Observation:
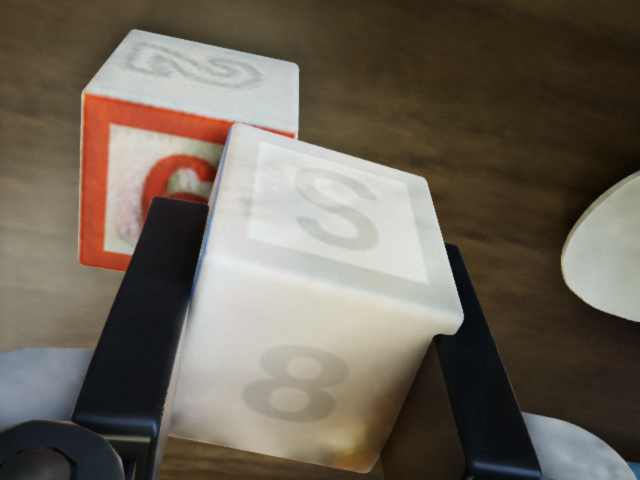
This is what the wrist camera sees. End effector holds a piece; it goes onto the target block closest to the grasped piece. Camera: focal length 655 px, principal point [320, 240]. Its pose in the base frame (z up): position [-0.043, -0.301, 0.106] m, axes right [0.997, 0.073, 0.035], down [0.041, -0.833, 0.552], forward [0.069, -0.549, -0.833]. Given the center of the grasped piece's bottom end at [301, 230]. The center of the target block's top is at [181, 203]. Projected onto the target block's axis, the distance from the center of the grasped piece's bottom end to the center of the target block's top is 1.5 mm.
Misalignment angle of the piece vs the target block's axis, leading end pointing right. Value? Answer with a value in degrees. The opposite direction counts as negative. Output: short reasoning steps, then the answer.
Leading end at [301, 230]
20 mm back along its center line: [301, 320]
If it were straight, that would be at [303, 317]
The difference has a component of 1.3 px left
At about 8.01 px/mm, that's 1.3 / 8.01 = 0.2 mm
Its tail end leans asin(0.2 / 20) = 1° that way, so its leading end points right
Final answer: +1
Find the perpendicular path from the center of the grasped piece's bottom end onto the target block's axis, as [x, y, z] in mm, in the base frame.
[-17.8, 2.8, 0.0]
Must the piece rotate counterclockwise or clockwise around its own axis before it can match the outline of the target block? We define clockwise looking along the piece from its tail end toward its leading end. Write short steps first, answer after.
Across its leading end, its midline runs from [207, 204] to [389, 254]
Matched to the target block, that would run from [205, 213] to [393, 246]
So it's rolled about 6° clockwise
Final answer: counterclockwise
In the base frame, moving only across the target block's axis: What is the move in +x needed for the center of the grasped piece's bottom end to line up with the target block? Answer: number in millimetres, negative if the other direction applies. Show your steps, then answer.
Move right ≈ -18.0 mm, along [1.00, -0.10, 0.00]
Move away from the camera ≈ -1.0 mm, along [-0.10, -1.00, 0.00]
x: -18.0 × 1.0 + -1.0 × -0.1 = -17.9 mm
Final answer: -17.9
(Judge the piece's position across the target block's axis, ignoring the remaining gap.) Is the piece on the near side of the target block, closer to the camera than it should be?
No
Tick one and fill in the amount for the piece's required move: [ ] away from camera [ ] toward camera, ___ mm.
Toward camera, 1.0 mm
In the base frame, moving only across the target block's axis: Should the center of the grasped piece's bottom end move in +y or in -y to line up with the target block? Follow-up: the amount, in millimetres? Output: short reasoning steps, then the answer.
Move right ≈ -18.0 mm, along [1.00, -0.10, 0.00]
Move away from the camera ≈ -1.0 mm, along [-0.10, -1.00, 0.00]
y: -18.0 × -0.1 + -1.0 × -1.0 = 2.8 mm
Final answer: 2.8 mm +y
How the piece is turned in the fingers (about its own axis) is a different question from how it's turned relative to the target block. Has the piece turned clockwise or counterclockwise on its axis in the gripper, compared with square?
clockwise
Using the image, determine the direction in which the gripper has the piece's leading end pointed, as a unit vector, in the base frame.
[0.01, 0.02, -1.00]
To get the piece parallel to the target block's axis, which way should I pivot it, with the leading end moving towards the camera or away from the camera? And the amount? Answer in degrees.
1° away
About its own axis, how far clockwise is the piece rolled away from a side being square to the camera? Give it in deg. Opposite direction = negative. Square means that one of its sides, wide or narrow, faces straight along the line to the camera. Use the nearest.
+18
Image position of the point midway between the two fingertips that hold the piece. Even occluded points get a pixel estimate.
[295, 278]
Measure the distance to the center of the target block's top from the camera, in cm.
9.9 cm
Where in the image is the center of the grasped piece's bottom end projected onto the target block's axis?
[179, 209]
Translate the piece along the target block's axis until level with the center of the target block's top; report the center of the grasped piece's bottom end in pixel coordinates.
[301, 224]
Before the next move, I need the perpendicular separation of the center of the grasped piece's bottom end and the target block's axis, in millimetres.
18.0
